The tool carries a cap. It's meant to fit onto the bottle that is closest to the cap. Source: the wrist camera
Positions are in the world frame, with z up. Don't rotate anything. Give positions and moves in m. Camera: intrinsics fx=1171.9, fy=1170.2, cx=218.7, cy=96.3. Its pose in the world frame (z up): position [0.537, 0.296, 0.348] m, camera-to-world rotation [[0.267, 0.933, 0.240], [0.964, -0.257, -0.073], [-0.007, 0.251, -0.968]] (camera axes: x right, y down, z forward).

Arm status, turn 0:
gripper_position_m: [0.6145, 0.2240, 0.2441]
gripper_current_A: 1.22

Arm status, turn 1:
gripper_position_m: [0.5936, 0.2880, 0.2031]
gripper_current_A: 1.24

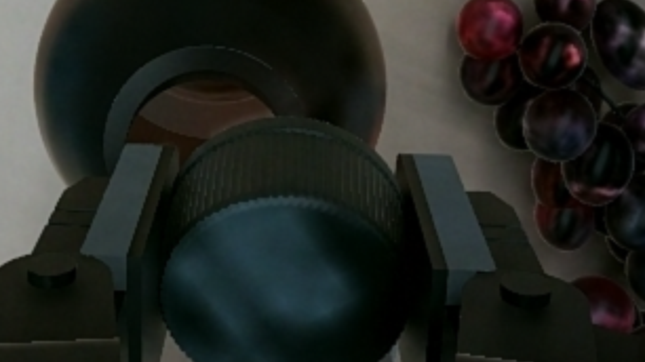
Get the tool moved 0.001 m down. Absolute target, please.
[0.5936, 0.2880, 0.2021]
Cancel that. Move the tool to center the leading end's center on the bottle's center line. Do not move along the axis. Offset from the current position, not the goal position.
[-0.0031, -0.0103, 0.0000]
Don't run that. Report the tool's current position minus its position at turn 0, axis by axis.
[-0.0209, 0.0640, -0.0410]
